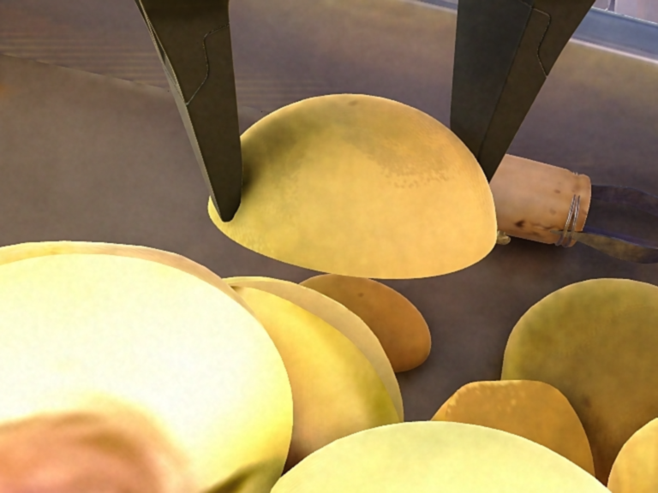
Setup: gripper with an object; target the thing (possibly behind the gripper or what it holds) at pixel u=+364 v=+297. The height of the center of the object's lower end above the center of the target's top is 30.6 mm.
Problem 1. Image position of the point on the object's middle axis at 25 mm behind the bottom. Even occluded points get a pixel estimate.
[360, 122]
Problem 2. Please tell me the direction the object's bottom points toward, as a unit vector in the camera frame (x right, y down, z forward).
[-0.07, 0.88, 0.47]
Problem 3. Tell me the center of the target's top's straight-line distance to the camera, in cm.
29.3 cm
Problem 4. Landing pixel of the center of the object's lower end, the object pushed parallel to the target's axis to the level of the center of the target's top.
[330, 301]
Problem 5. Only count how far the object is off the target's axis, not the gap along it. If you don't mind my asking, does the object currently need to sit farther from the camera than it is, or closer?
farther
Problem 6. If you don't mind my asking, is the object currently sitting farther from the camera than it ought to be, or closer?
closer
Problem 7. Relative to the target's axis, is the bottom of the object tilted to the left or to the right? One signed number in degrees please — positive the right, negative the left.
8
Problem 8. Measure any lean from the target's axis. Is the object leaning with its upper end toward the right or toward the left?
Its upper end is leaning toward the left.
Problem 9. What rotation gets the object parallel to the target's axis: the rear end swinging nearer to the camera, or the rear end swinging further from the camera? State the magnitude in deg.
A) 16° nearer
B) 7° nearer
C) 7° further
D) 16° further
A
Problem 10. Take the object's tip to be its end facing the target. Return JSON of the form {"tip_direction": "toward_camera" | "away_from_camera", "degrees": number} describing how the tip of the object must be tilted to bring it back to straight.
{"tip_direction": "away_from_camera", "degrees": 16}
